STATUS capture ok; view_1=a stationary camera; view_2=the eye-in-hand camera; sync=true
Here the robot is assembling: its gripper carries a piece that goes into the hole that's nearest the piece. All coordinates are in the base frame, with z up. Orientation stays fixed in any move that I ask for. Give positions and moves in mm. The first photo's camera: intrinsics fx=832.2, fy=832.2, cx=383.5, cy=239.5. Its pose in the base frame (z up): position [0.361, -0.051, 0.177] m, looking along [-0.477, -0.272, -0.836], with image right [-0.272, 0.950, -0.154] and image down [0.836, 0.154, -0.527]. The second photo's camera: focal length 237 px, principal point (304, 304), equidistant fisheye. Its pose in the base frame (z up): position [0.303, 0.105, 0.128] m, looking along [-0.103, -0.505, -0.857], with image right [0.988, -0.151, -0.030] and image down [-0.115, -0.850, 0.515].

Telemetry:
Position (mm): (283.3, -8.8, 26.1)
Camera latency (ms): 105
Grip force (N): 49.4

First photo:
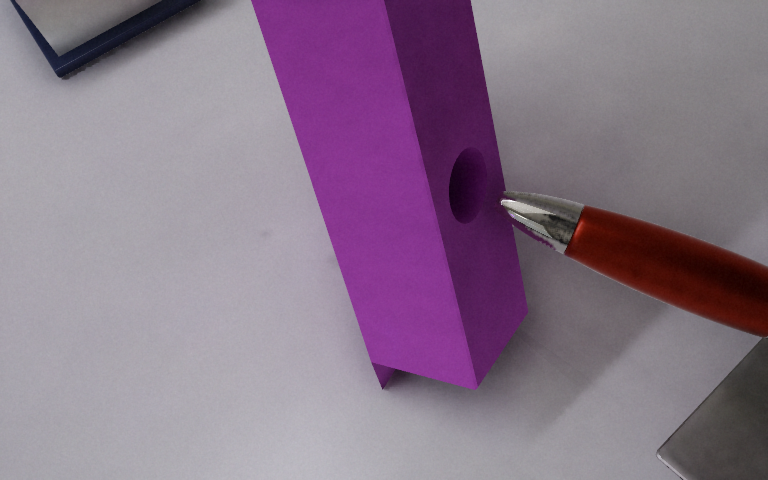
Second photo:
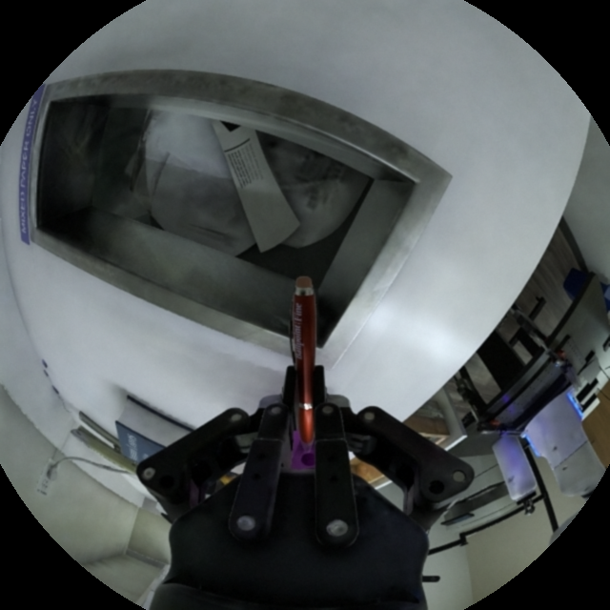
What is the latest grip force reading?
49.4 N

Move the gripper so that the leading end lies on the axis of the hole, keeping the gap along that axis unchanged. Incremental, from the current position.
(1.7, -2.0, 6.0)

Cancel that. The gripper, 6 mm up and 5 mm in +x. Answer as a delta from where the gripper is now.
(5.0, 0.0, 6.0)
